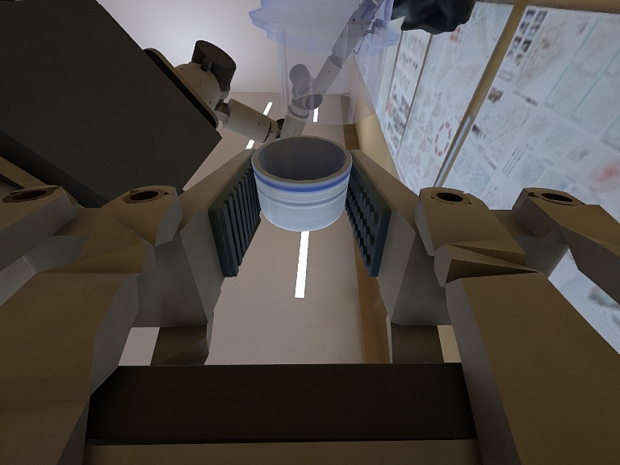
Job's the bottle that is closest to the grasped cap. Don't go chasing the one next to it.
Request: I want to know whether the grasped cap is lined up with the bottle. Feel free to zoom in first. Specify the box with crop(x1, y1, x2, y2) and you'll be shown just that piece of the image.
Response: crop(120, 30, 410, 320)
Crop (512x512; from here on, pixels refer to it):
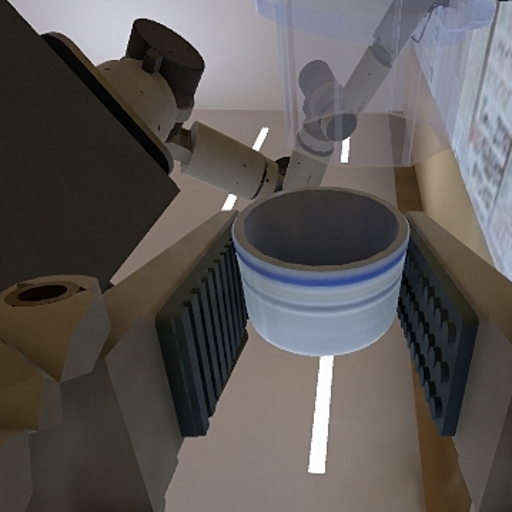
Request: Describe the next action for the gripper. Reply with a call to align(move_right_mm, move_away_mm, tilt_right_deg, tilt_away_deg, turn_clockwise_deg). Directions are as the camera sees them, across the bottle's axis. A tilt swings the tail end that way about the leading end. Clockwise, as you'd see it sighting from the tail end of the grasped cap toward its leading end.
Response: align(8.1, 2.2, 1, 1, 0)
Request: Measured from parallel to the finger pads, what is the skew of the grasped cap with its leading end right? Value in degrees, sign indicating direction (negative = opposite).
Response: 0
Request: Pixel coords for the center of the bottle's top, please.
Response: [367, 135]
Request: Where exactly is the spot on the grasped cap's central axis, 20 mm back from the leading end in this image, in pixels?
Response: [322, 305]
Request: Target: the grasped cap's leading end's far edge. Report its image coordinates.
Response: [324, 185]
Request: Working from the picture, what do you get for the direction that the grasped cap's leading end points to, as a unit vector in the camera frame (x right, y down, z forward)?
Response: [0.01, -0.70, -0.71]
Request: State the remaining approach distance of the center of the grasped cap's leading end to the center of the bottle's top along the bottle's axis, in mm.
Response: 14.8 mm
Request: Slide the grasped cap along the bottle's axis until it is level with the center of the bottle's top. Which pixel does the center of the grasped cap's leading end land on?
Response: [319, 139]
